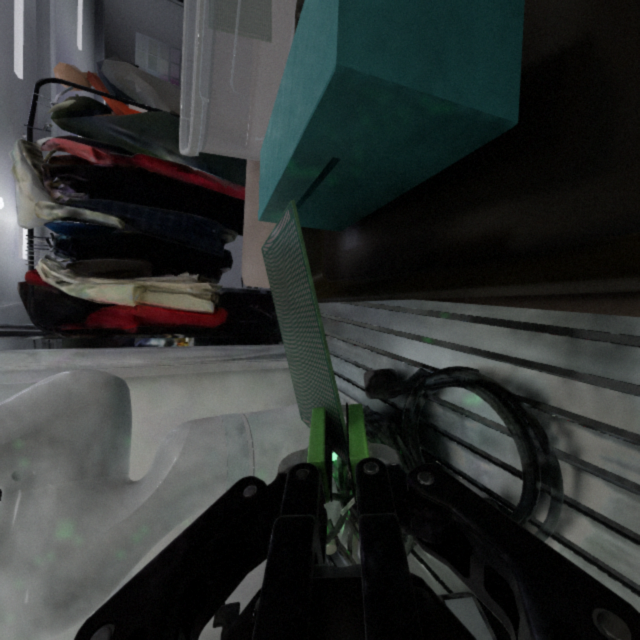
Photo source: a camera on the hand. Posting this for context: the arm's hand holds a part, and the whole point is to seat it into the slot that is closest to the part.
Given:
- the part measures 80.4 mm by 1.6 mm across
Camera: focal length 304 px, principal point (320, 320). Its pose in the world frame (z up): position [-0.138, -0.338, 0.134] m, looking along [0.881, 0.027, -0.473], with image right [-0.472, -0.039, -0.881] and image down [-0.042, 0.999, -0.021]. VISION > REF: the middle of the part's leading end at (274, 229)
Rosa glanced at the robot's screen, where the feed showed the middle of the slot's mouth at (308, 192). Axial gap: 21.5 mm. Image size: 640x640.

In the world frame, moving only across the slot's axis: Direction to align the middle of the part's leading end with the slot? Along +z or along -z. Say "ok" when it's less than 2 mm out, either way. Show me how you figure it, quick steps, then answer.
Move right ≈ 18.3 mm, along [-0.38, 0.00, -0.93]
Move to the far side ≈ 0.3 mm, along [0.93, 0.00, -0.38]
z: 18.3 × -0.93 + 0.3 × -0.38 = -17.1 mm
So: -z
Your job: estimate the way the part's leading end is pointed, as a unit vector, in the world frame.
[0.10, -0.97, 0.24]
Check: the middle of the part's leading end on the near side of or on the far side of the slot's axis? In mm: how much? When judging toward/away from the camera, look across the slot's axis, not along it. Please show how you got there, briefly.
Leading end at (274, 229), slot at (308, 192)
Gap along the axis ≈ 21.5 mm
Pushed straight in, it lands at (275, 189)
Its miss has a component of 0.2 px to the near side
Scale that way ≈ 0.71 px/mm
Offset = 0.2 / 0.71 = 0.3 mm
So: 0.3 mm to the near side
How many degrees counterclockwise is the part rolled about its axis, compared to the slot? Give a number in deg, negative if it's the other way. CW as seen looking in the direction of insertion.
-1
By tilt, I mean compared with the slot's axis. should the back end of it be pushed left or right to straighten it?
left
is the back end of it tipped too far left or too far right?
right
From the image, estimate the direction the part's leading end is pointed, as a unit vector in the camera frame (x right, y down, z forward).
[-0.22, -0.97, -0.05]
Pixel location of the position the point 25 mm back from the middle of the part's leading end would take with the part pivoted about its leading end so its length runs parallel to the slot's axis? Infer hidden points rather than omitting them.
(272, 275)
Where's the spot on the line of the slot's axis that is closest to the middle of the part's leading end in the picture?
(307, 231)
